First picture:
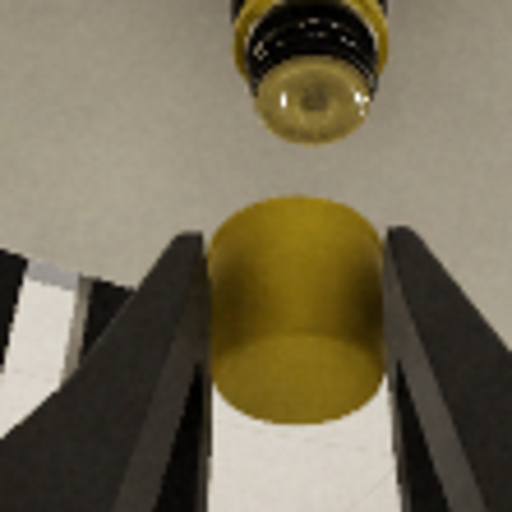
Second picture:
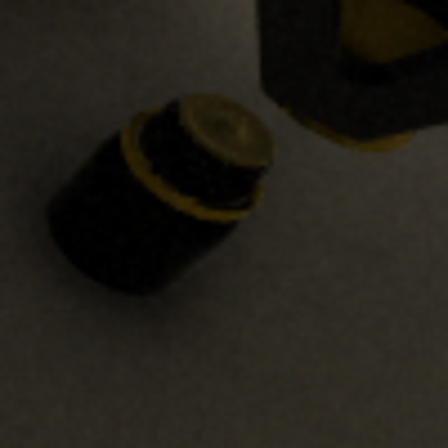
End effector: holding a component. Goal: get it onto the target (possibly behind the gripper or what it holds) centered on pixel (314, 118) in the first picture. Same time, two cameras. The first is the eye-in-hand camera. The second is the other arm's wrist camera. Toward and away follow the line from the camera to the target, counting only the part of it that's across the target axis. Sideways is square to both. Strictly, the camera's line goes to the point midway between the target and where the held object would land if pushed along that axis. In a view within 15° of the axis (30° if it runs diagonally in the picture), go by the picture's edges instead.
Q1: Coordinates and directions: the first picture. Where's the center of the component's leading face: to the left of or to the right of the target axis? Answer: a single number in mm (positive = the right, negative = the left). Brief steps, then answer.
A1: Leading end at x=296, y=259, target at x=314, y=118
Gap along the axis ≈ 18.7 mm
Pushed straight on, it lands at x=294, y=155
Its miss has a component of 21.1 px to the left
Scale that way ≈ 7.43 px/mm
Offset = 21.1 / 7.43 = 2.8 mm
So: -2.8

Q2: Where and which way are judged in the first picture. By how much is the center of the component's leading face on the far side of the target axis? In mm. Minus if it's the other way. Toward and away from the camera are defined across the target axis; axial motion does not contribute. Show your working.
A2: The first picture: leading end at x=296, y=259, target at x=314, y=118
The second picture: leading end at x=333, y=97, target at x=236, y=119
Let g be the gap along the axis, d the offset away from the first picture's camera, and s the offset to the right in the first picture
s ≈ -2.8 mm
In the first picture it looks 17.3 mm out along the axis: 0.66 g + 0.75 d + 0.01 s = 17.3
In the second picture it looks 7.0 mm across the axis (down is positive): 0.98 d - 0.21 s = 7.0
Solving: g = 18.8 mm, d = 6.5 mm
So: 6.5

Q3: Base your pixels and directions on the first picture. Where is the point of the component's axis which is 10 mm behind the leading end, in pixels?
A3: x=297, y=321

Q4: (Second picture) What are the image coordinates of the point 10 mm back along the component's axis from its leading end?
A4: x=364, y=64

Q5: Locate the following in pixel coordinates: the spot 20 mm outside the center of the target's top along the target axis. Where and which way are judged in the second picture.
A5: x=297, y=60

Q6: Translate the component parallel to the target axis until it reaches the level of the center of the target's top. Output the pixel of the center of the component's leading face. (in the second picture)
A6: x=273, y=151
